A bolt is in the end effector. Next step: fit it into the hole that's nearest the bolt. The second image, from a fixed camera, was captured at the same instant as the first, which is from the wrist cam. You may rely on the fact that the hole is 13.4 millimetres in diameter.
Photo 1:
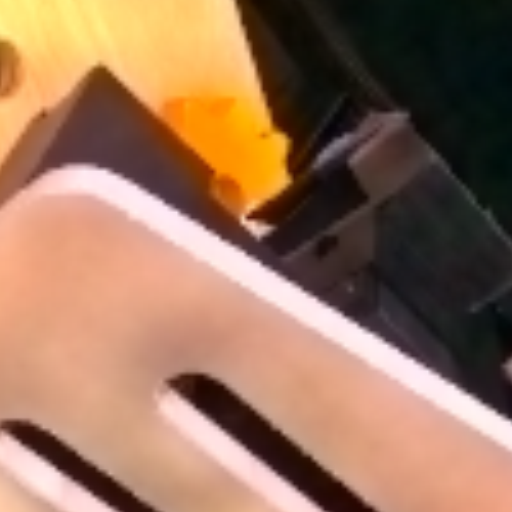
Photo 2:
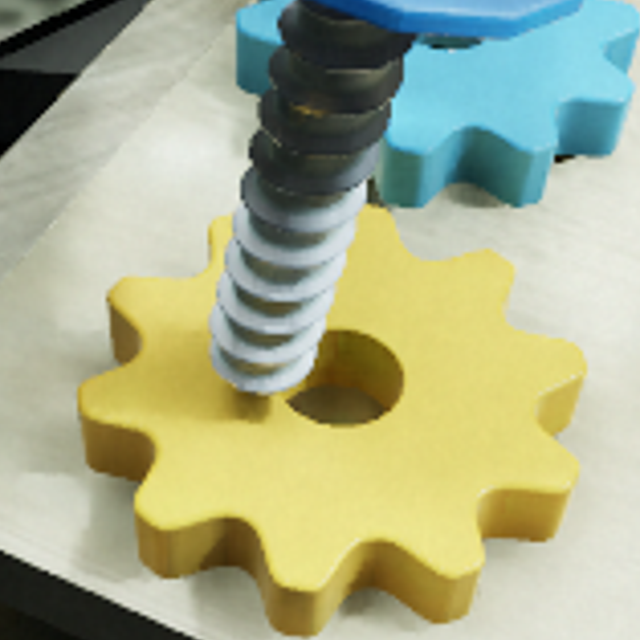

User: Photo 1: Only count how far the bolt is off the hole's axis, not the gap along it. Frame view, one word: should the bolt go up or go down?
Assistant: up

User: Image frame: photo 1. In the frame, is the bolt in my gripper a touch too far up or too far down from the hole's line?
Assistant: down

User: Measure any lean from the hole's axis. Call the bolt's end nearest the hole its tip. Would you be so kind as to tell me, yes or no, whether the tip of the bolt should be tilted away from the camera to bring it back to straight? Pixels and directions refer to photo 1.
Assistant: No

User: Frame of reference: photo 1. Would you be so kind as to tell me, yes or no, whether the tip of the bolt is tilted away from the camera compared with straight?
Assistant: Yes

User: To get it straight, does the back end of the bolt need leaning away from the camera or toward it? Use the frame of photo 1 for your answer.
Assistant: Away from the camera

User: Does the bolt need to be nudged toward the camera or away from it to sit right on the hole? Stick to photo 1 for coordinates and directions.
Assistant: Toward it

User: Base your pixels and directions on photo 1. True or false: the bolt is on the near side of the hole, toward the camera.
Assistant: False
